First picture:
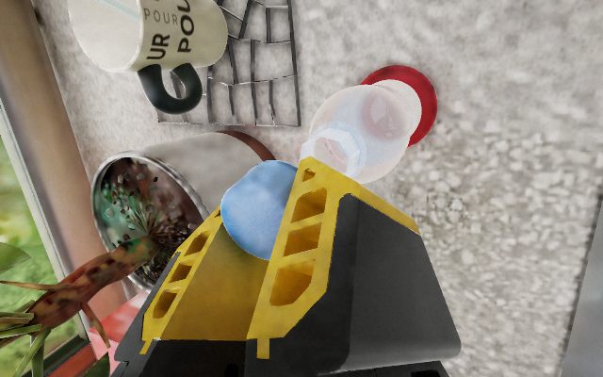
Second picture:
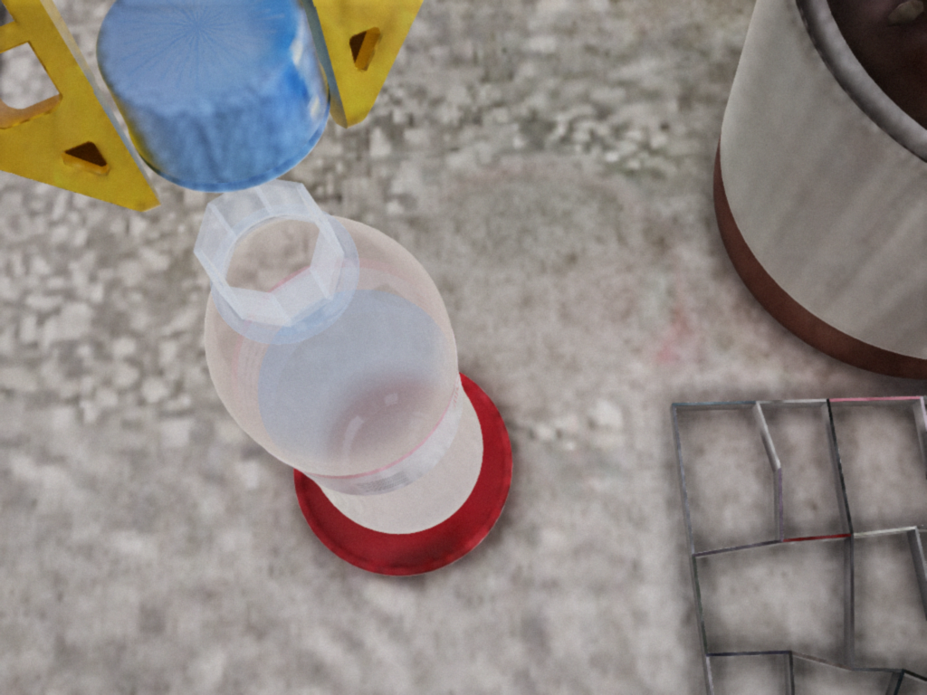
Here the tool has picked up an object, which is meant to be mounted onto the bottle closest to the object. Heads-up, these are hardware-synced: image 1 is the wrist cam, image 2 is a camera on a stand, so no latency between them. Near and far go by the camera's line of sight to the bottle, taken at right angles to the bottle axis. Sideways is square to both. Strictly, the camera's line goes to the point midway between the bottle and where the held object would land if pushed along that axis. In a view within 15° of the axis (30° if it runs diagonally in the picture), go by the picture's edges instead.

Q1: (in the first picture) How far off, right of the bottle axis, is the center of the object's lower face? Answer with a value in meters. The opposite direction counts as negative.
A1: -0.0043
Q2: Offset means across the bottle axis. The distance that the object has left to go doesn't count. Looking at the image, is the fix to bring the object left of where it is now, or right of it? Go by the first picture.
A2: The fix is to bring it right.
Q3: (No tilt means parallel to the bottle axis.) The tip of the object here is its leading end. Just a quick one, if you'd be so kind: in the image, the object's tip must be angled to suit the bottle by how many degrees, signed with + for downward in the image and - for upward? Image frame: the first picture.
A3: +9°
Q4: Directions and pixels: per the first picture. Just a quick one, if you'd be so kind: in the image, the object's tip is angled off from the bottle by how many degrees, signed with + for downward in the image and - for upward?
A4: -9°
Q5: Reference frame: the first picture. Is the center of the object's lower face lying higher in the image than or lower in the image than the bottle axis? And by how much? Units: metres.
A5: 0.0057 m lower
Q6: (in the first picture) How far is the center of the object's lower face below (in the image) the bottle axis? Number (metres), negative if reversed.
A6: 0.0057
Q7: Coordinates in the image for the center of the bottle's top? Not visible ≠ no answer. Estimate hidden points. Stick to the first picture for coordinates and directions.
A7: x=324, y=162
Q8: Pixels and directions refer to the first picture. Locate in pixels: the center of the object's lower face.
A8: x=282, y=198
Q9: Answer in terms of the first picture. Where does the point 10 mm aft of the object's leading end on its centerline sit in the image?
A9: x=270, y=212
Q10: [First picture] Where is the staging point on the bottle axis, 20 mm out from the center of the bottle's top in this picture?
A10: x=308, y=174
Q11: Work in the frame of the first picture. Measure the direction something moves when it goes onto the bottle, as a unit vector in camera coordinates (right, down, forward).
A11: [0.40, -0.32, 0.86]
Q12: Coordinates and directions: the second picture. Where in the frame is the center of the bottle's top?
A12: x=260, y=235
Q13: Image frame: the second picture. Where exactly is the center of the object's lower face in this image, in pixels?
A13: x=232, y=113
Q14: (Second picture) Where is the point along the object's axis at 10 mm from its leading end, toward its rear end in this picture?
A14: x=215, y=70
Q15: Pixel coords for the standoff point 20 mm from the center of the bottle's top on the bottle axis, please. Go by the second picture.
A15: x=230, y=188
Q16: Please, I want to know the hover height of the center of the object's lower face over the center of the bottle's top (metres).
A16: 0.0350
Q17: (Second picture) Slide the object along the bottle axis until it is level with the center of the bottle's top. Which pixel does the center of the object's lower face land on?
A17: x=285, y=208
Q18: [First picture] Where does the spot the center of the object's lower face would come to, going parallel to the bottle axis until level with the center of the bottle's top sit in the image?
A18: x=315, y=172
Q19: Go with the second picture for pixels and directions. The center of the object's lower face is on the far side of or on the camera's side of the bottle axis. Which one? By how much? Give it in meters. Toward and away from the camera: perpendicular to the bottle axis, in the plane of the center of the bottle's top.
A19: 0.0025 m to the far side
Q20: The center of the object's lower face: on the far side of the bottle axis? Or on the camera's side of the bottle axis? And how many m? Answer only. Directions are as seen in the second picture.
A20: 0.0025 m to the far side
